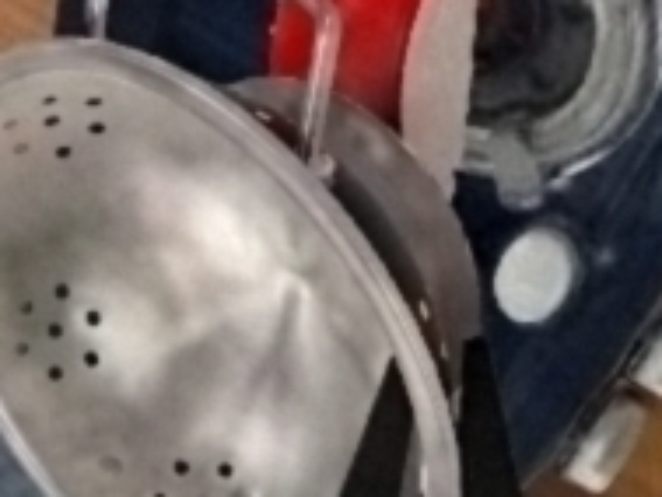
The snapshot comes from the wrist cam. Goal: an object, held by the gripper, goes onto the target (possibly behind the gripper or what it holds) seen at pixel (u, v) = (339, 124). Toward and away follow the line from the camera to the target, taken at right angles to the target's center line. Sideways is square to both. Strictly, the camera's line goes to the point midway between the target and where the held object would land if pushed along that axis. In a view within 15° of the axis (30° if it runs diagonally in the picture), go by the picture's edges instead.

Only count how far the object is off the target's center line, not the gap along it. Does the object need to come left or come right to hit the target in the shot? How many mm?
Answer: Left, 12.3 mm

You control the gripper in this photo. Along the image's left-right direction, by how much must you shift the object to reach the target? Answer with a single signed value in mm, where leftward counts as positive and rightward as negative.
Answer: +12.3 mm

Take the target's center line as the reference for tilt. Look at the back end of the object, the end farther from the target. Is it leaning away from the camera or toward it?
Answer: Toward it

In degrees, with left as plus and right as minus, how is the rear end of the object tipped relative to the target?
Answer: +8°

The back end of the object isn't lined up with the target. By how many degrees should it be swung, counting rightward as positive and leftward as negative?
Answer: +8°

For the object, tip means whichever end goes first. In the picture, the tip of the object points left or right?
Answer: right
